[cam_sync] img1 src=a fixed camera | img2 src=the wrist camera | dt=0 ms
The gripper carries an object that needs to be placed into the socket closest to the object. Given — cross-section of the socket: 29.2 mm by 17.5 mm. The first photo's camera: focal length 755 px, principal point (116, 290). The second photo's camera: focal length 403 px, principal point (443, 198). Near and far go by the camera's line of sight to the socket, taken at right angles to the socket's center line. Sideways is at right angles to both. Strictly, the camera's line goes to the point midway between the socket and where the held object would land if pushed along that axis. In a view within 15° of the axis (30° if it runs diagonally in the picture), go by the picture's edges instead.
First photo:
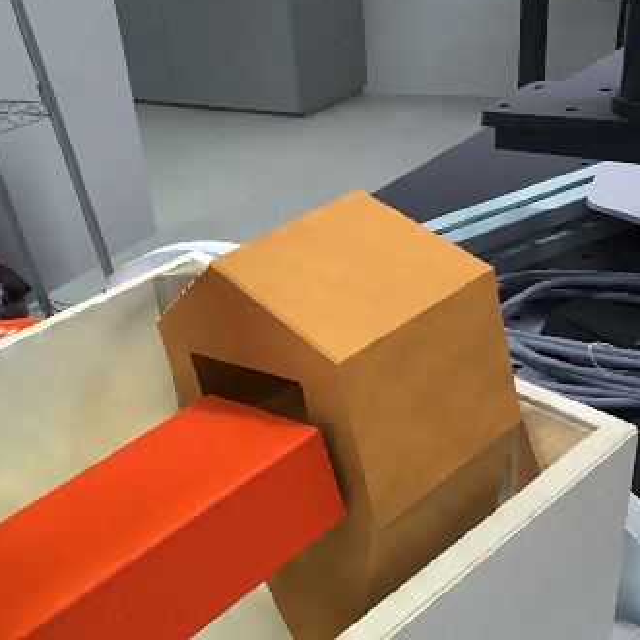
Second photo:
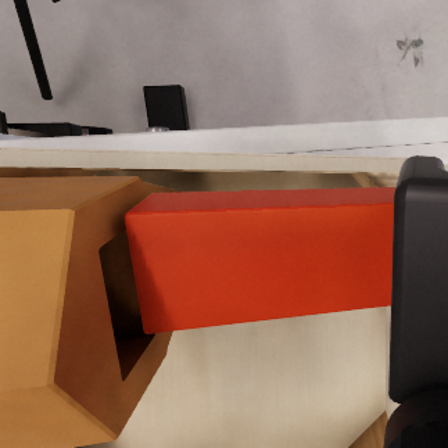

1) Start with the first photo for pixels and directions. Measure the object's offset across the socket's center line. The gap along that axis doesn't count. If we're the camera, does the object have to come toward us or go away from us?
away from us
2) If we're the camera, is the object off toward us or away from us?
toward us
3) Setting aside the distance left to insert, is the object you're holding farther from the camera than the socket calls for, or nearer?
Nearer
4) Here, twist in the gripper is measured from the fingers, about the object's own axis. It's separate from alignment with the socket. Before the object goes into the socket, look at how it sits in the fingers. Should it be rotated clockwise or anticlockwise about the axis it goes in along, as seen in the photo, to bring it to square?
It should be rotated anticlockwise.
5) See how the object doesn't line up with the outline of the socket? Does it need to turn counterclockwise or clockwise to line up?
clockwise
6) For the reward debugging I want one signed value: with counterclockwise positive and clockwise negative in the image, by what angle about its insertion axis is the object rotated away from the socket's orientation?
1.7°
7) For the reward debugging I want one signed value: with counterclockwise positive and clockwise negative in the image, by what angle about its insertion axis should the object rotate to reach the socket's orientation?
-1.7°
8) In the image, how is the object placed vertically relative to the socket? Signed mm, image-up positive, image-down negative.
-7 mm
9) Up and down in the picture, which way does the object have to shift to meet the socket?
Up
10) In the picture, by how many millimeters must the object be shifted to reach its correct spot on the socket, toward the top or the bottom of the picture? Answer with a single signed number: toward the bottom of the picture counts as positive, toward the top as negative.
-7 mm
